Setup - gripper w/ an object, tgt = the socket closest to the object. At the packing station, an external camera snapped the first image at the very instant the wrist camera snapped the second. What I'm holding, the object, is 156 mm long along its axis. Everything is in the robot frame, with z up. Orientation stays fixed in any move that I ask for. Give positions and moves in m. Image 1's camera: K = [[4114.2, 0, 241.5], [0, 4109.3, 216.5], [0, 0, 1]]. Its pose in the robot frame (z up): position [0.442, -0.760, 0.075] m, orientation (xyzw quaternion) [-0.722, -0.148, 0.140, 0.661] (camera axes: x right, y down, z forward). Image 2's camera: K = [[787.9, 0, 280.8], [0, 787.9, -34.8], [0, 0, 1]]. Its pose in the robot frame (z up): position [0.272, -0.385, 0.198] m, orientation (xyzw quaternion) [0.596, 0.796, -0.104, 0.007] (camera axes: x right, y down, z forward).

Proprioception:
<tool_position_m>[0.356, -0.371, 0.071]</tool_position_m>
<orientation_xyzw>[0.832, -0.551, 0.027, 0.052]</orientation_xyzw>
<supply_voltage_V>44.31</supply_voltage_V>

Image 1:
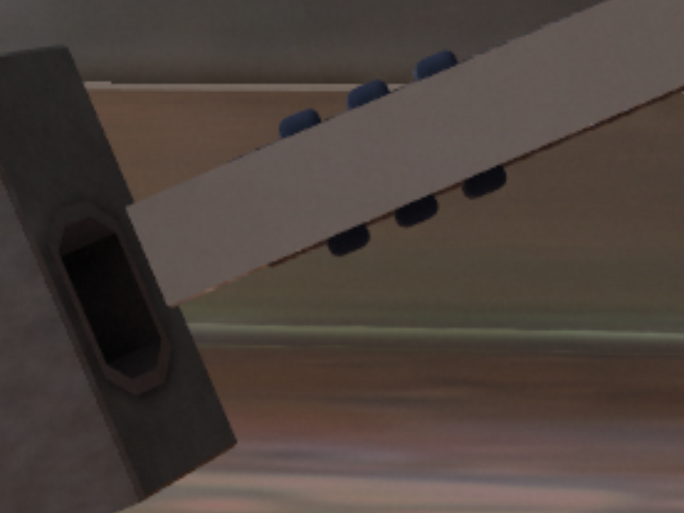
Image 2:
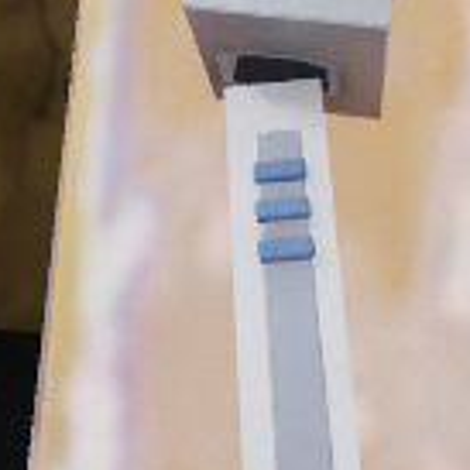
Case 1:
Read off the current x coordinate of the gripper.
0.356
